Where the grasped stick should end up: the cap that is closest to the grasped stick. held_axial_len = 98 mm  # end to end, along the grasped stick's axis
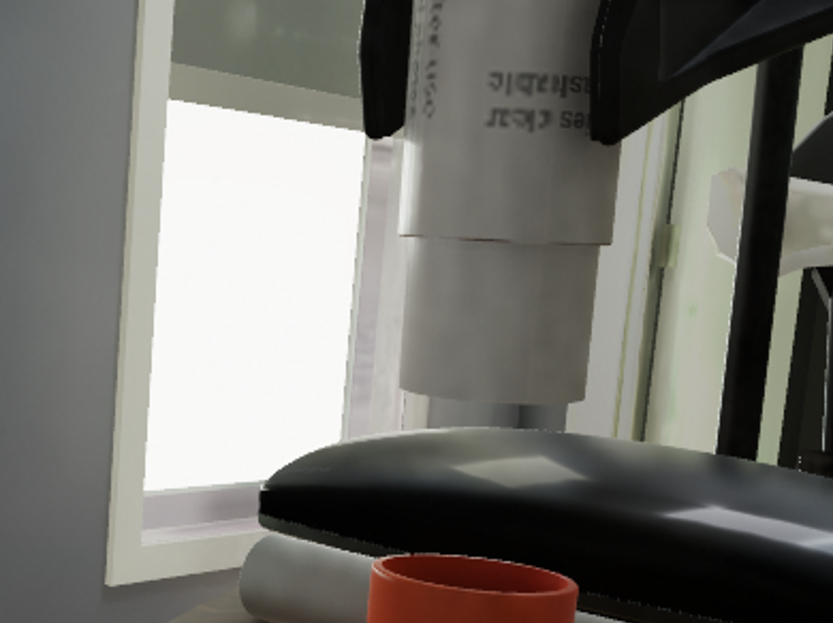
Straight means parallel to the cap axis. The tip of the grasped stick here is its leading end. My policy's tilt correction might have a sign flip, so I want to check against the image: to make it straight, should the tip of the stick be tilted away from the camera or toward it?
The tip should be tilted toward the camera.
